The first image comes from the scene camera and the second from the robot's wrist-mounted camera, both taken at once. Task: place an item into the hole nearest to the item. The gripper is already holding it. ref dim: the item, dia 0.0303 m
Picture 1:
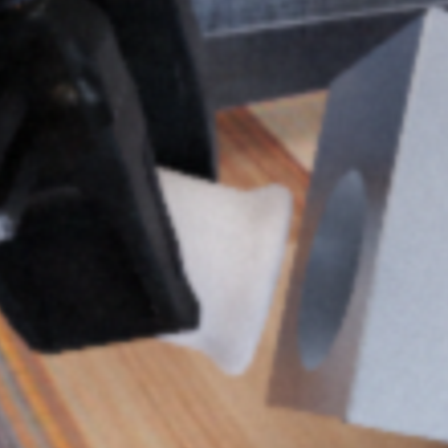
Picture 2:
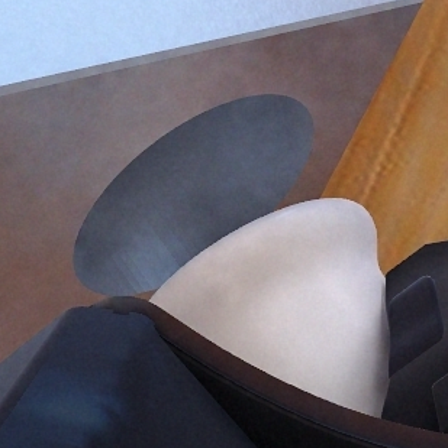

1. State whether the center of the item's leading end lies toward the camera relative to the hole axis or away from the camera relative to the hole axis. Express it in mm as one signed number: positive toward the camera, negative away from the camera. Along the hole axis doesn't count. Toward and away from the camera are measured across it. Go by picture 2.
-7

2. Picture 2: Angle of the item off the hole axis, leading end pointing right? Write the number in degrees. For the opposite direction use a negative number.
5

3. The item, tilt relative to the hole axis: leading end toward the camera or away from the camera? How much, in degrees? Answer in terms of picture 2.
toward, 2°
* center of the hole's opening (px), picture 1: (329, 269)
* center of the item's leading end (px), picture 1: (265, 282)
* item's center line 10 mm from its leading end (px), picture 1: (204, 266)
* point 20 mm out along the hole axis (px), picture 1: (203, 240)
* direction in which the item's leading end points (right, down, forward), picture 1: [0.92, 0.25, 0.31]
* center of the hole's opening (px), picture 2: (198, 201)
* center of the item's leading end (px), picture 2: (248, 278)
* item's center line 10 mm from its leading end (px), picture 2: (294, 351)
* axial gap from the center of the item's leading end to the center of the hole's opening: 8 mm
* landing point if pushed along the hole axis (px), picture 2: (209, 226)
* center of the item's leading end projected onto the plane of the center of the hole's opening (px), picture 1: (315, 293)
